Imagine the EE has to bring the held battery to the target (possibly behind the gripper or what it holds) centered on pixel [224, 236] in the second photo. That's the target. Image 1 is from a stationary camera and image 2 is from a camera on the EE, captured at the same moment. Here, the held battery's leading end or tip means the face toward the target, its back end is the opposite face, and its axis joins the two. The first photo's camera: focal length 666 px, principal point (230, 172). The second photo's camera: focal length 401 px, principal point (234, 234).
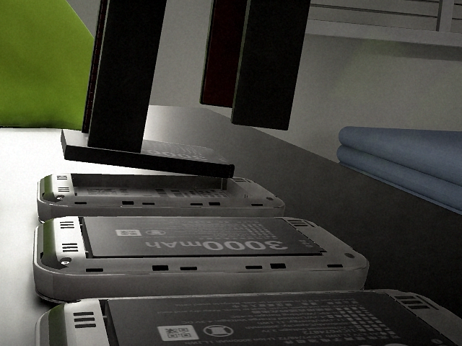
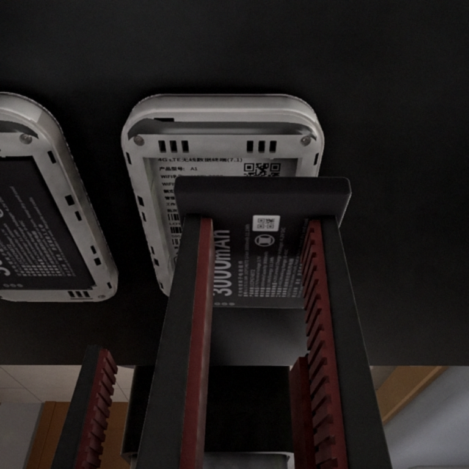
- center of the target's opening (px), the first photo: (158, 185)
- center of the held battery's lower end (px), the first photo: (144, 160)
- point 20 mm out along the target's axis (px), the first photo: (161, 142)
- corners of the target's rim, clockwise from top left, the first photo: (69, 173), (226, 176), (256, 198), (73, 196)
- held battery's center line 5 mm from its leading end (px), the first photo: (145, 150)
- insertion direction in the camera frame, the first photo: [-0.07, 0.98, 0.18]
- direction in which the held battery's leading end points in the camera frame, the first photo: [-0.17, 0.97, 0.17]
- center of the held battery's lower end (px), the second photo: (256, 247)
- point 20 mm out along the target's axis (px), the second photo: (223, 280)
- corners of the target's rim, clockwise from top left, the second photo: (141, 155), (304, 155), (280, 290), (171, 290)
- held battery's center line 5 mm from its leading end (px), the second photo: (256, 259)
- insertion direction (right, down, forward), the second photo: [0.00, -0.77, 0.63]
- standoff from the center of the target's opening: 10 mm
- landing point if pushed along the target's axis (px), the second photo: (255, 226)
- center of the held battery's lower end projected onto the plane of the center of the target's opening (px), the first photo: (143, 180)

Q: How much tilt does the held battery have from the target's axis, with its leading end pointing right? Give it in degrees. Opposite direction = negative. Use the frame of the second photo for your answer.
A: 1.3

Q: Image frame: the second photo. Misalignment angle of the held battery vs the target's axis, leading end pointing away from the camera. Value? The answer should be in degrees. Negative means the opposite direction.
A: -5.4

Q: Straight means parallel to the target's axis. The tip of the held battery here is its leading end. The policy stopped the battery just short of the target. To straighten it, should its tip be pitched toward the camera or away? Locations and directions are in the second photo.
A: Its tip should be pitched away from the camera.

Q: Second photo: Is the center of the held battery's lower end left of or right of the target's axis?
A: right

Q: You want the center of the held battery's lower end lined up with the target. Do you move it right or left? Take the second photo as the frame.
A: left

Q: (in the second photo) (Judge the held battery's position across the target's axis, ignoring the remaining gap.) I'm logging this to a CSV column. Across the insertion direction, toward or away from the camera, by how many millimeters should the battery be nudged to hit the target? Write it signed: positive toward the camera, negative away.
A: -5

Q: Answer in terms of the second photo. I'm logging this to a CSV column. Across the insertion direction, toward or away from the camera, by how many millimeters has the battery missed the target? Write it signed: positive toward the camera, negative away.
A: 5

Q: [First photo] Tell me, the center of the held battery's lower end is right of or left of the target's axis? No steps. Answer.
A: left

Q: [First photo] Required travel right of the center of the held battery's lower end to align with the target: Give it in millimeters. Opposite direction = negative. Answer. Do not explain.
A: 7
